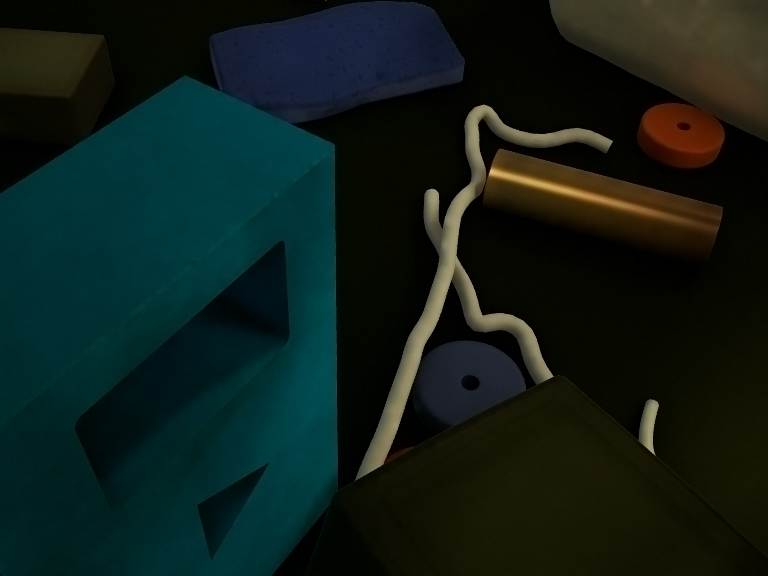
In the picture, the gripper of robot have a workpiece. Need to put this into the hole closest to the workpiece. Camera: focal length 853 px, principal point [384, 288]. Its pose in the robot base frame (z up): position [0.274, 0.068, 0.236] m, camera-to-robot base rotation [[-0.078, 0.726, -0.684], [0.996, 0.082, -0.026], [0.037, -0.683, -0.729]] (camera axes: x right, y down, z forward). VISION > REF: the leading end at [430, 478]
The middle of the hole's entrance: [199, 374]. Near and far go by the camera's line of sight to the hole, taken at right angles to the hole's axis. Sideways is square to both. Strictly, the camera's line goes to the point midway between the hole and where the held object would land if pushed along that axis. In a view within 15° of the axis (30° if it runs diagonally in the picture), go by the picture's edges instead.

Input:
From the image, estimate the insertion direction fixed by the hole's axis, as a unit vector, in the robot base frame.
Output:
[-0.50, -0.87, 0.00]
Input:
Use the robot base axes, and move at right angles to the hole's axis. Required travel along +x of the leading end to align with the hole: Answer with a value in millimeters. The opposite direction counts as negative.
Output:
3
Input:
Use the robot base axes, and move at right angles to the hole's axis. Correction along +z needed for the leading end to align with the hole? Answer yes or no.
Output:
no
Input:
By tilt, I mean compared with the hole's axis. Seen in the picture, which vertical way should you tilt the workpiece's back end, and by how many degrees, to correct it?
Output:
Up, 16°
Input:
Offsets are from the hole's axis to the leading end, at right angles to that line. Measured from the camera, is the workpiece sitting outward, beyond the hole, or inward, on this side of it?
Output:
Inward
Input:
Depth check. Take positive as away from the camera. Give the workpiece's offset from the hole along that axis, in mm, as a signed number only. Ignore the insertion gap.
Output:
-5
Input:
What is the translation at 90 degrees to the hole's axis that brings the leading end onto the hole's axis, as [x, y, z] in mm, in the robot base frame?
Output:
[2.5, -1.5, -6.7]
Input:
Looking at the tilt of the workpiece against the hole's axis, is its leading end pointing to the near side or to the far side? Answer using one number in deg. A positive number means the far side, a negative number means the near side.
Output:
8
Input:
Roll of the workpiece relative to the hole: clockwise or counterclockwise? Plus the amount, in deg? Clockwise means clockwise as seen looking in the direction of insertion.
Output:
13 degrees clockwise
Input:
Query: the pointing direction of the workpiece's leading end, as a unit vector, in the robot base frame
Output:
[-0.74, -0.67, 0.02]
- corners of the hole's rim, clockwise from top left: [73, 422], [284, 237], [291, 339], [112, 517]
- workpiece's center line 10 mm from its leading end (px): [471, 524]
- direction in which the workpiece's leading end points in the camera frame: [-0.61, -0.60, 0.51]
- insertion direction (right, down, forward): [-0.82, -0.43, 0.36]
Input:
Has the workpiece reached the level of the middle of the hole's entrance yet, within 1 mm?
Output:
no
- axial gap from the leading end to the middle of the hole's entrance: 49 mm
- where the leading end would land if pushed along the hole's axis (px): [206, 341]
